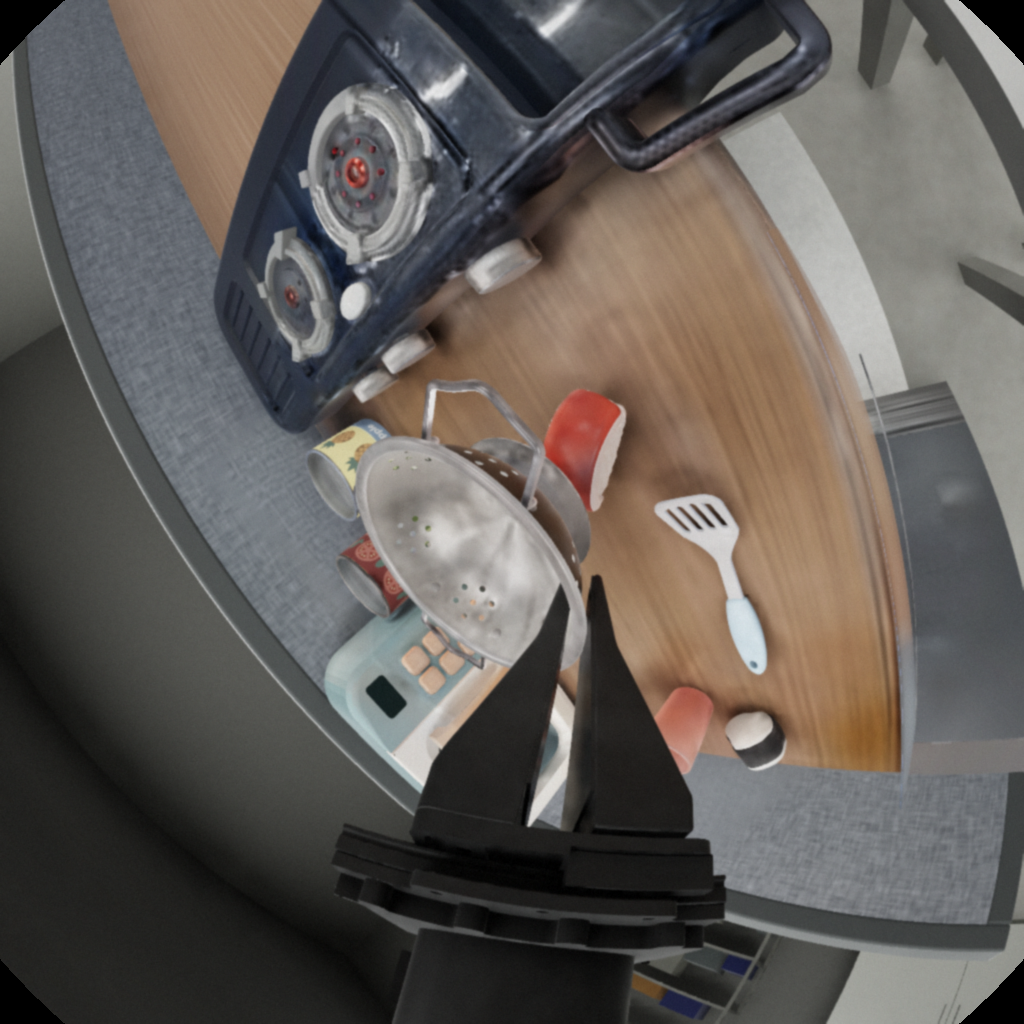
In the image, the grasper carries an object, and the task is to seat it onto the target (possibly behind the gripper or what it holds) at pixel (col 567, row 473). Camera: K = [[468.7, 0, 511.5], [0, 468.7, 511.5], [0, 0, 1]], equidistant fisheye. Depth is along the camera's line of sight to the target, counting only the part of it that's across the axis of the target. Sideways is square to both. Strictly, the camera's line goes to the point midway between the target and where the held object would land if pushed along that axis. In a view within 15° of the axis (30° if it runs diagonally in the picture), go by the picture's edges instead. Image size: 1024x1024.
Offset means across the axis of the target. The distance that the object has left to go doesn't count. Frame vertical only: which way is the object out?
Toward the top

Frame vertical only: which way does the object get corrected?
Toward the bottom

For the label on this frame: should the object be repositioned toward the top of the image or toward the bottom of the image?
Bottom

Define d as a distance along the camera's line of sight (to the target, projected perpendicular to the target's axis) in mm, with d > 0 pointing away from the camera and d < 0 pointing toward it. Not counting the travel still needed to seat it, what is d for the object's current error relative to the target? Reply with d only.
-5

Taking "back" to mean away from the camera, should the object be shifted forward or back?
back
